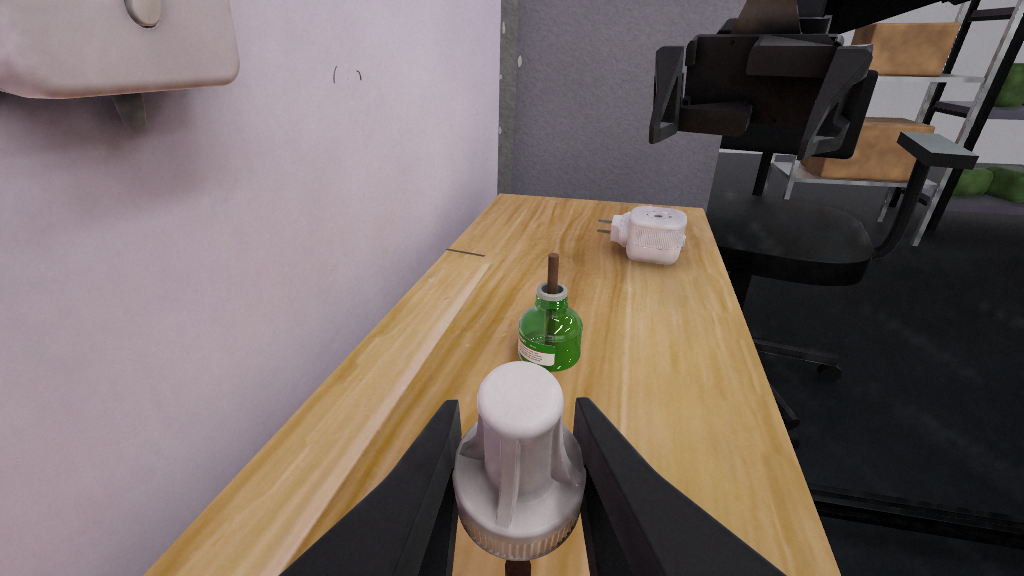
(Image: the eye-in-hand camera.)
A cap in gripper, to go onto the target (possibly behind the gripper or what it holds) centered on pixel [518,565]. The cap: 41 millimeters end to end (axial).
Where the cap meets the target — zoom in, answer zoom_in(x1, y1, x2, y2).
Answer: zoom_in(410, 316, 670, 576)
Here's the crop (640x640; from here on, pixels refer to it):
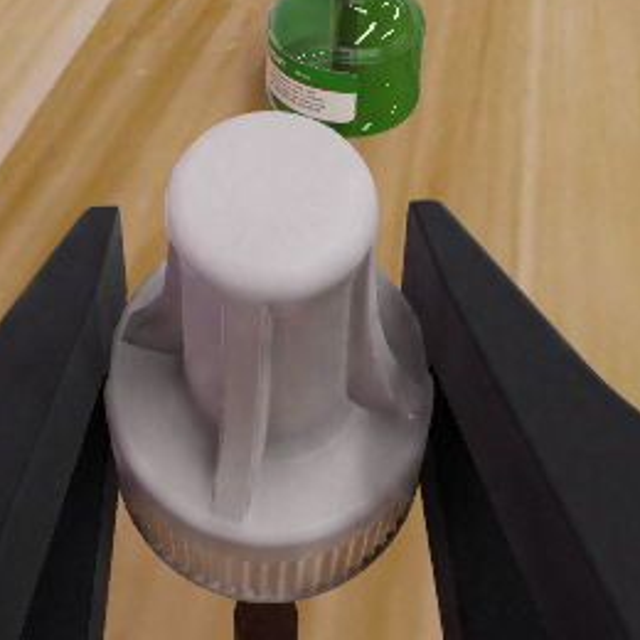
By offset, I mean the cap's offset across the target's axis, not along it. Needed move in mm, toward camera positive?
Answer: -1.7 mm
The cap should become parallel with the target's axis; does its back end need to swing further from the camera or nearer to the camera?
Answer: further
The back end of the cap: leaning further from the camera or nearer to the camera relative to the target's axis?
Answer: nearer
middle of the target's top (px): [266, 613]
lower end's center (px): [267, 430]
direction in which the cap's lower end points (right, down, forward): [0.00, 0.72, 0.69]
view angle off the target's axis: 30.5°
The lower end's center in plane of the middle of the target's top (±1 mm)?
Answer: no
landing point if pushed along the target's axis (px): [265, 629]
